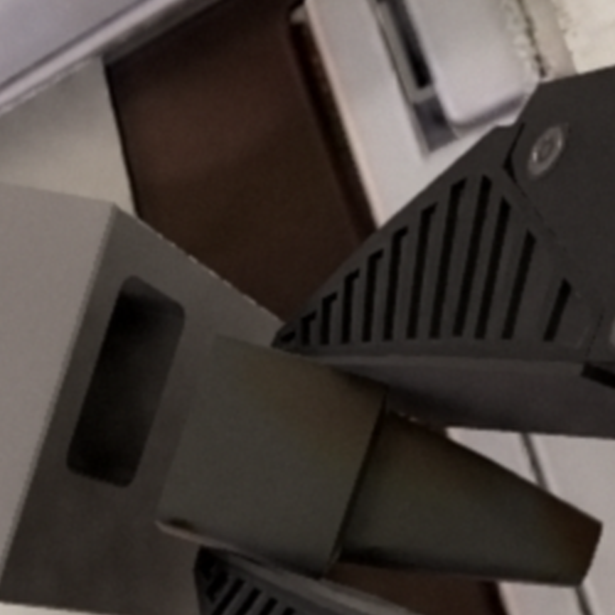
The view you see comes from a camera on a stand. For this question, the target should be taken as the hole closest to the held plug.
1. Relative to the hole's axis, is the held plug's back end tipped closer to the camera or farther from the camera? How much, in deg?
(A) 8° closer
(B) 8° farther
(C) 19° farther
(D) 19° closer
C
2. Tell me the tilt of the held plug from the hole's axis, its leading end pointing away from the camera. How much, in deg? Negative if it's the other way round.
-19
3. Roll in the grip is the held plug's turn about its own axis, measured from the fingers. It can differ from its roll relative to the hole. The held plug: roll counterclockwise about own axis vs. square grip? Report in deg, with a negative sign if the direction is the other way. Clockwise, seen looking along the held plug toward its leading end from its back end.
-5
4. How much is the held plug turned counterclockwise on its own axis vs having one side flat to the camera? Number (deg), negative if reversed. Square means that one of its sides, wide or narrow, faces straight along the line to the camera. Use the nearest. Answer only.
-8
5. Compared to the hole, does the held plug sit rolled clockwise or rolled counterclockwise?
clockwise
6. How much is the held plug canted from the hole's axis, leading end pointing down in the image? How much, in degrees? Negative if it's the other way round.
-1
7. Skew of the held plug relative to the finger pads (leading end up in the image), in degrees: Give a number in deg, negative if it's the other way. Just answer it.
-1
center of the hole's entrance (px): [128, 386]
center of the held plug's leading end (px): [189, 435]
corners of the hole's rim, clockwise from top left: [125, 269], [189, 309], [130, 491], [61, 470]
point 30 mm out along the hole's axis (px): [341, 443]
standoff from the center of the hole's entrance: 10.8 mm
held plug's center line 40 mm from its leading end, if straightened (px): [505, 525]
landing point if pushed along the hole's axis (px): [118, 415]
